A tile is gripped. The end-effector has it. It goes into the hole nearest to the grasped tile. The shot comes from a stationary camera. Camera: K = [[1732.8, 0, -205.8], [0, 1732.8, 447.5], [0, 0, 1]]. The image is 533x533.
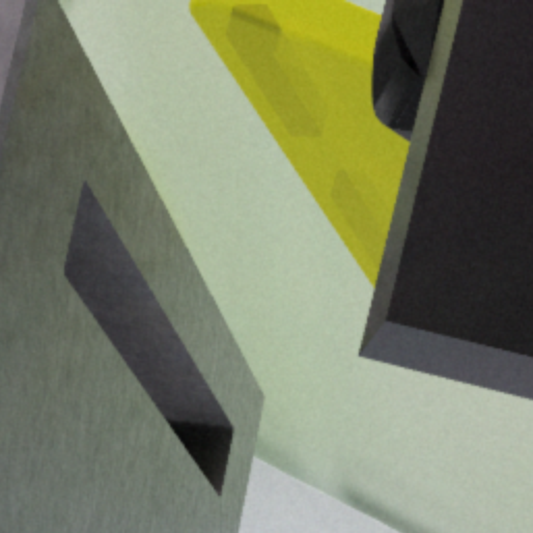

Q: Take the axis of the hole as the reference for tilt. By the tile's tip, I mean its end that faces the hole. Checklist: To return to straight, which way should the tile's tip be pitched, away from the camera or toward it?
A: The tip should be pitched 9° toward the camera.
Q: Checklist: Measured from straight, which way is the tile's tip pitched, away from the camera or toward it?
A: The tip is pitched 9° away from the camera.
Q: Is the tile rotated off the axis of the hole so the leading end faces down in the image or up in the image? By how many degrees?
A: 1° down
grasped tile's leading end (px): (306,159)
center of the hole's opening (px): (163,364)
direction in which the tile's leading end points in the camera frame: [-0.80, -0.12, 0.59]
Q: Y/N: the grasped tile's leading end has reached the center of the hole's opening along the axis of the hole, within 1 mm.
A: no
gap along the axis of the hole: 13.1 mm
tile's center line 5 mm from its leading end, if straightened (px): (355,161)
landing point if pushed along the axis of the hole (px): (185,153)
